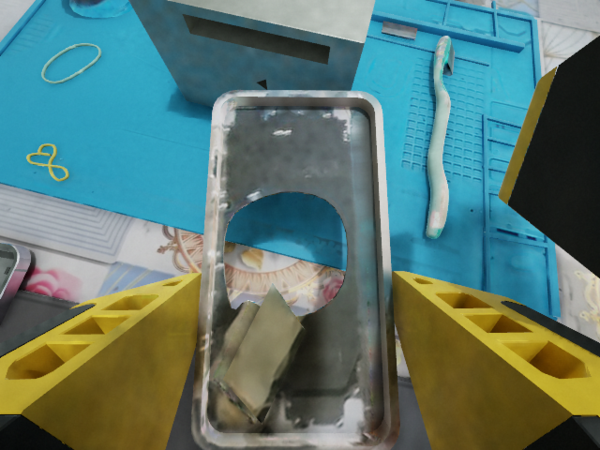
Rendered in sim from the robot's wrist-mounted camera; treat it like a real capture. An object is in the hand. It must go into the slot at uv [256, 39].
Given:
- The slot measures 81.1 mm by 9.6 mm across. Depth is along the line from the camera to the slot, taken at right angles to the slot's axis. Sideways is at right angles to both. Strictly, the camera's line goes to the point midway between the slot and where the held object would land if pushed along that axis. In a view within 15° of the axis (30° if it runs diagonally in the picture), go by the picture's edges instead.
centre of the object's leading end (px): (297, 96)
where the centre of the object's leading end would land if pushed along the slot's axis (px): (313, 49)
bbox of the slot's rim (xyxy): [182, 13, 330, 64]
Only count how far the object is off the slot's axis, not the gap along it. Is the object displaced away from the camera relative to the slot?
No
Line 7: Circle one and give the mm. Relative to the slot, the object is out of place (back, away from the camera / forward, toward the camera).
Forward, toward the camera, 13.9 mm
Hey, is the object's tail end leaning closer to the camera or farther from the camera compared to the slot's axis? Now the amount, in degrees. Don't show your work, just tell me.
1° farther
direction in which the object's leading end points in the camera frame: [0.00, -0.99, 0.15]
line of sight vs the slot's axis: 41°
